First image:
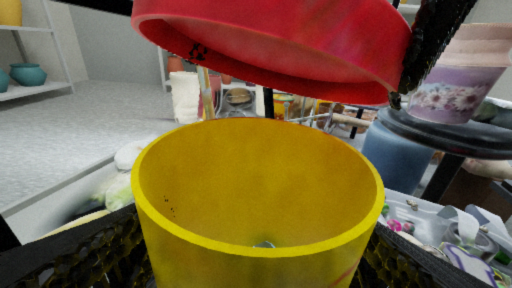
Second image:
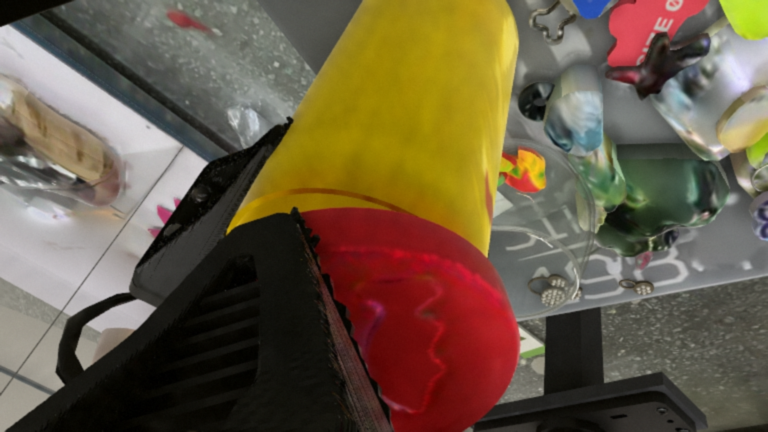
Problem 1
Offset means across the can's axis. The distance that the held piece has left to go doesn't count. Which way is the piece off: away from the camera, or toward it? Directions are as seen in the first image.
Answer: away
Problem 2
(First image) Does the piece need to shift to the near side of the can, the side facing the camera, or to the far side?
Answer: near
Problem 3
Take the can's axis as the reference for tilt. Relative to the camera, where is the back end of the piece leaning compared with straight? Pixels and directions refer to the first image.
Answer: Away from the camera
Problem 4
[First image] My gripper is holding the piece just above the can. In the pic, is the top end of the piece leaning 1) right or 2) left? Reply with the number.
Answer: 1
